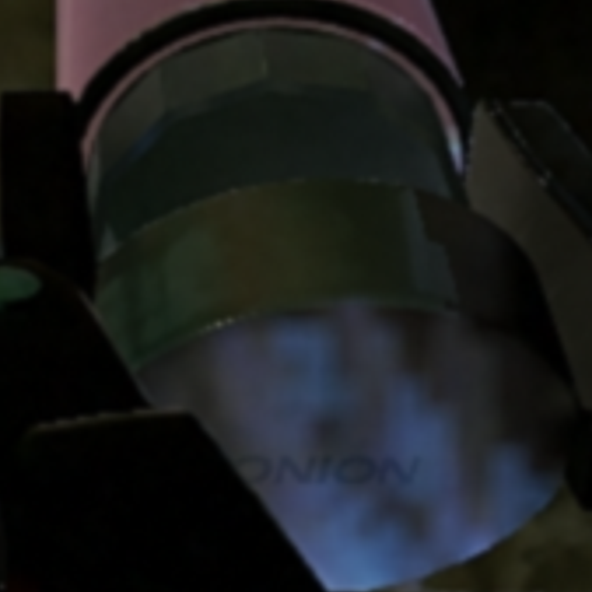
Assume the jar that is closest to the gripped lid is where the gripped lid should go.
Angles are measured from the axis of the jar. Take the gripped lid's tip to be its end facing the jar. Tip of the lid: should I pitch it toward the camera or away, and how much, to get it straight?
Away, 12°
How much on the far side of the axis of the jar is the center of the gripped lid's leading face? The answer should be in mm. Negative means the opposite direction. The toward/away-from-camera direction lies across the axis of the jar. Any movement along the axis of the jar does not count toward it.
0
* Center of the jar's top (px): x=279, y=242
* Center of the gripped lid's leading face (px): x=297, y=341
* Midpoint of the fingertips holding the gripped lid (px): x=255, y=185
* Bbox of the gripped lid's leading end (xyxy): [56, 175, 544, 480]
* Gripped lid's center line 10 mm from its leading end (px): x=316, y=438
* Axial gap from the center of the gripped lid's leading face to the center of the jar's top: 14 mm
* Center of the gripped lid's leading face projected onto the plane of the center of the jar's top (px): x=279, y=243
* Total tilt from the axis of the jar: 12°
